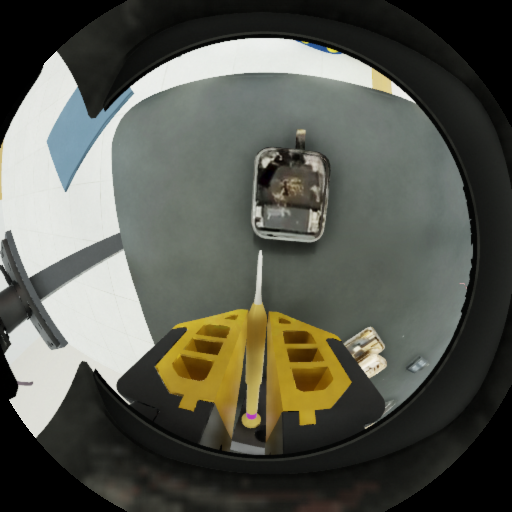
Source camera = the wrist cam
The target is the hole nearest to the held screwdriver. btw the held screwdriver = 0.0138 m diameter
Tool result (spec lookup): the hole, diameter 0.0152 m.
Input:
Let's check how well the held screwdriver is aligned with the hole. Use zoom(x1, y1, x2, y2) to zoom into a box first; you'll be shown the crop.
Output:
zoom(200, 360, 300, 460)
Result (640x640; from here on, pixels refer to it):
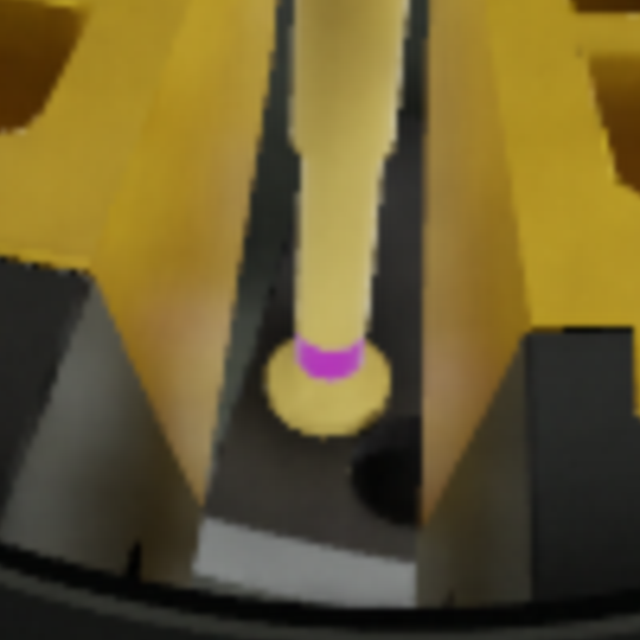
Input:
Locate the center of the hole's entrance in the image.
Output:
[415, 471]
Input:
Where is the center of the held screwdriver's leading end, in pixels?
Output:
[327, 393]
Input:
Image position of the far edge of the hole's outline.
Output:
[436, 419]
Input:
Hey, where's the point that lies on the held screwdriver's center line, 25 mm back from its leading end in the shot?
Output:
[334, 279]
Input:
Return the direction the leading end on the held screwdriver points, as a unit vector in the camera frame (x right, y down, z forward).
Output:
[-0.04, 0.98, 0.19]
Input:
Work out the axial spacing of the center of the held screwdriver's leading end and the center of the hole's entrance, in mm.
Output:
3.6
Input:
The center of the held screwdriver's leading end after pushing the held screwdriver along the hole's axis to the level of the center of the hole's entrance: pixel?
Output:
[324, 402]
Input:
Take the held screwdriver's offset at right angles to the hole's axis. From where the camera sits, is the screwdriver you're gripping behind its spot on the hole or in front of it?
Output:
Behind
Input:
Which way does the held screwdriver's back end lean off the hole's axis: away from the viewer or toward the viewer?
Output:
away
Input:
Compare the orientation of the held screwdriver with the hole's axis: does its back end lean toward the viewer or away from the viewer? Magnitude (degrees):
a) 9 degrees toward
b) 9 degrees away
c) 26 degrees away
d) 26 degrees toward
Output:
b
